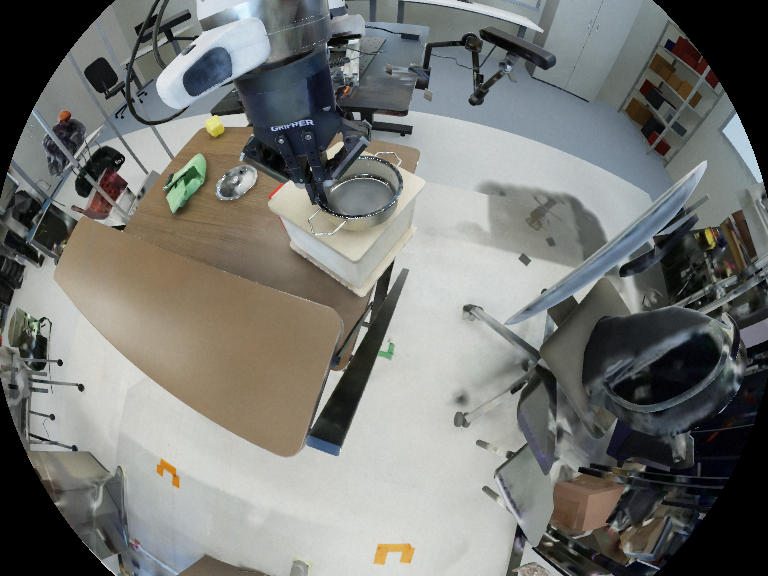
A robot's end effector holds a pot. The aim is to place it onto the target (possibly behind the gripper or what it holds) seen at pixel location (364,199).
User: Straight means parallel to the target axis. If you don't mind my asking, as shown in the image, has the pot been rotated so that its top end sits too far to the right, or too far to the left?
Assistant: Its top end sits 3° too far to the left.
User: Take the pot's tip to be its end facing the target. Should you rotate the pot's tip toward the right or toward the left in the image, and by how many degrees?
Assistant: Toward the left, 3°
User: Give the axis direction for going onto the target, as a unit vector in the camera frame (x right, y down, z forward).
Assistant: [-0.03, 0.37, 0.93]
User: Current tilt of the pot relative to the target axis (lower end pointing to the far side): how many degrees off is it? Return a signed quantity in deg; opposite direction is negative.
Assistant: -2
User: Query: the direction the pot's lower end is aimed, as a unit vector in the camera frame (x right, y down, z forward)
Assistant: [0.03, 0.39, 0.92]
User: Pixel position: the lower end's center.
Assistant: (360, 201)
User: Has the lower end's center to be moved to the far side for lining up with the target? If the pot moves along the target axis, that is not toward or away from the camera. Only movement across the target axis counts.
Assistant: Yes
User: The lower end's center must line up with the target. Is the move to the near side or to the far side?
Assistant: Far side
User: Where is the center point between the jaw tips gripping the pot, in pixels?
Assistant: (321, 197)
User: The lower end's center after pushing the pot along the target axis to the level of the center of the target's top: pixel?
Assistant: (360, 203)
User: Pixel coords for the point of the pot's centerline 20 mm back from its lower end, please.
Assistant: (358, 190)
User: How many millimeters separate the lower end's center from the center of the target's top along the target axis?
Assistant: 3.1 mm
